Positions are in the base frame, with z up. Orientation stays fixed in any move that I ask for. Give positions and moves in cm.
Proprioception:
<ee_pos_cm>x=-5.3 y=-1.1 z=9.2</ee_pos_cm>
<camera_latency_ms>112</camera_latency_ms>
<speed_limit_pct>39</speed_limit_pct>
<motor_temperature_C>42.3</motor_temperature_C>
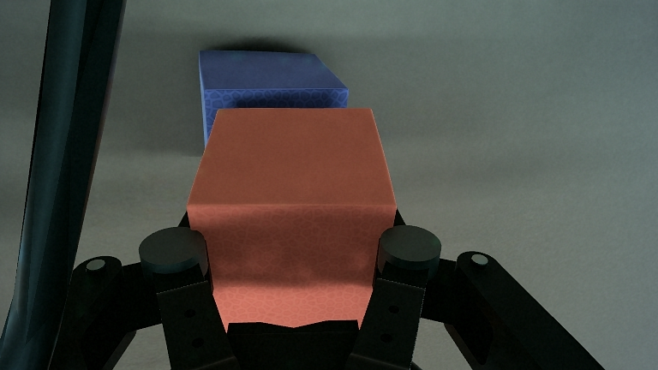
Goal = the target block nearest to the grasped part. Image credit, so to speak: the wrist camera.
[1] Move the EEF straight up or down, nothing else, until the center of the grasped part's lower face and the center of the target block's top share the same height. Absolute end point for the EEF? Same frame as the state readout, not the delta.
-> x=-5.3 y=-1.1 z=8.2
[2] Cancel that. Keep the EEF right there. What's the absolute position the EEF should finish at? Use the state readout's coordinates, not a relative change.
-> x=-5.3 y=-1.1 z=9.2
